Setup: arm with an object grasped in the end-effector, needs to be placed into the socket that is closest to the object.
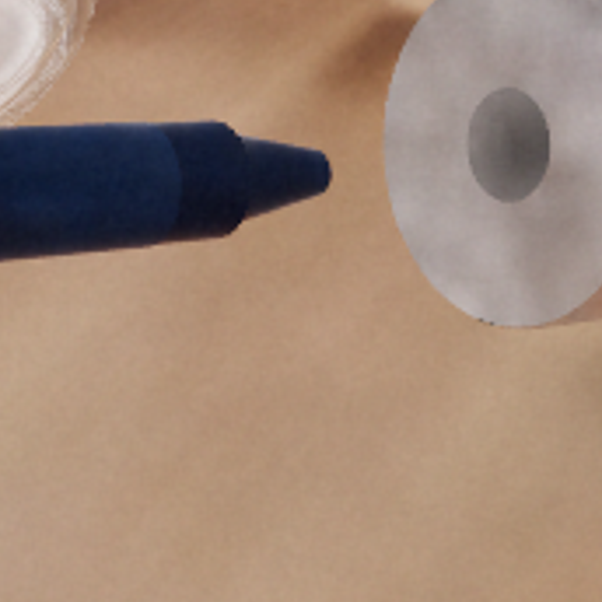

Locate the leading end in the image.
(320, 172)

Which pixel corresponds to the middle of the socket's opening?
(507, 144)

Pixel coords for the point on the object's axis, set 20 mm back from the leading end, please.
(75, 189)

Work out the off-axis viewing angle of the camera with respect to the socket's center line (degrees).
44°

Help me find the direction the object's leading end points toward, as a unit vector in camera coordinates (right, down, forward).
[0.63, 0.01, 0.78]

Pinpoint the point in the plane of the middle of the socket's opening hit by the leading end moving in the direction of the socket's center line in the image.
(500, 162)

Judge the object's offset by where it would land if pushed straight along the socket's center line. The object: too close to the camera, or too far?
Too far
